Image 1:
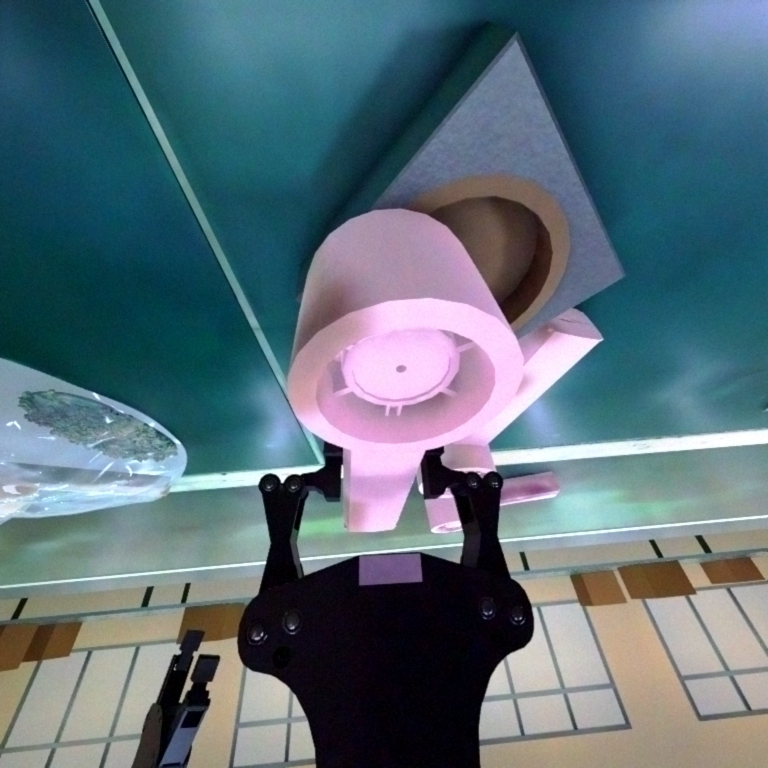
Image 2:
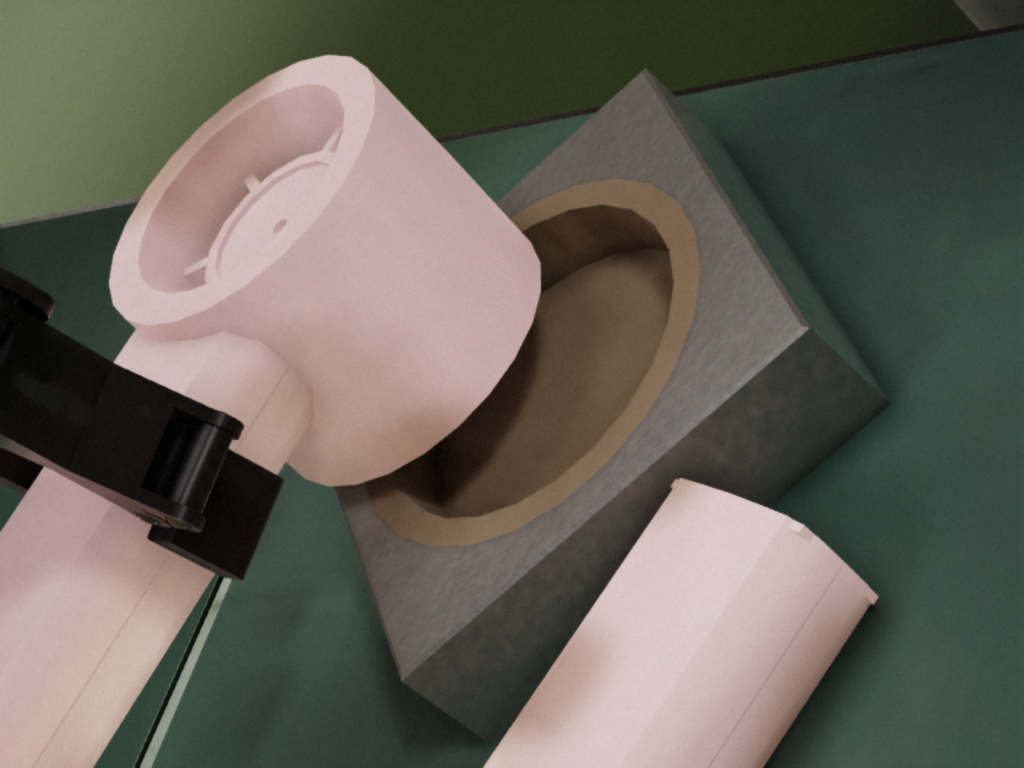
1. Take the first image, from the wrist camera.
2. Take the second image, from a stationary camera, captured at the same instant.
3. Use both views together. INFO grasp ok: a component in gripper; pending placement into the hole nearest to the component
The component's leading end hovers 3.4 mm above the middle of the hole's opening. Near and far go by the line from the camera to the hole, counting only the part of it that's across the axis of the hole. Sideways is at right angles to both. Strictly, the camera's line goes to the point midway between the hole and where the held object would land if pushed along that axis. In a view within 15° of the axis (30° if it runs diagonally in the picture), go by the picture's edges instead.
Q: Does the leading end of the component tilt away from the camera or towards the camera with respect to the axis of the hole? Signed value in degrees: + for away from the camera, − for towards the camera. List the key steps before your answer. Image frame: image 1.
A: If it were straight, the component would be seen about 38° from end-on
It's seen about 33° from end-on
Its rear end leans 38 - 33 = 5° towards the camera, so its leading end points away from the camera
Answer: 5
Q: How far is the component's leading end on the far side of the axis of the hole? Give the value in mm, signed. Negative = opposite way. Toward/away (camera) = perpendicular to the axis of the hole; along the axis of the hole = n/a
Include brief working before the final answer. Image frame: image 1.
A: Image 1: leading end at (389, 297), hole at (461, 289)
Image 2: leading end at (410, 353), hole at (525, 358)
Let g be the gap along the axis, d the offset away from image 1's camera, and s the offset to the right in image 1
s ≈ -26.3 mm
In image 1 it looks -7.9 mm out along the axis: 0.65 g + 0.75 d + 0.12 s = -7.9
In image 2 it looks 16.7 mm out along the axis: 0.83 g - 0.41 d - 0.38 s = 16.7
Solving: g = 3.5 mm, d = -9.3 mm
Answer: -9.3
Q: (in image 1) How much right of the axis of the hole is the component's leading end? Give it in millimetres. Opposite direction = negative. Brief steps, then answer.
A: Leading end at (389, 297), hole at (461, 289)
Gap along the axis ≈ 3.4 mm
Pushed straight in, it lands at (388, 291)
Its miss has a component of 70.7 px left
Scale that way ≈ 2.69 px/mm
Offset = 70.7 / 2.69 = 26.3 mm
Answer: -26.3
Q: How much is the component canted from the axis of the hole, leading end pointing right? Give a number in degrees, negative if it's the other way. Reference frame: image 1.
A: -1
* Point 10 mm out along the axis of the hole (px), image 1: (467, 306)
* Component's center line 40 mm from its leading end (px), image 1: (402, 376)
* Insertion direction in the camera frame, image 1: [-0.08, -0.80, 0.59]
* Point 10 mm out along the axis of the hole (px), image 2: (489, 327)
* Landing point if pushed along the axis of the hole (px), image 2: (422, 363)
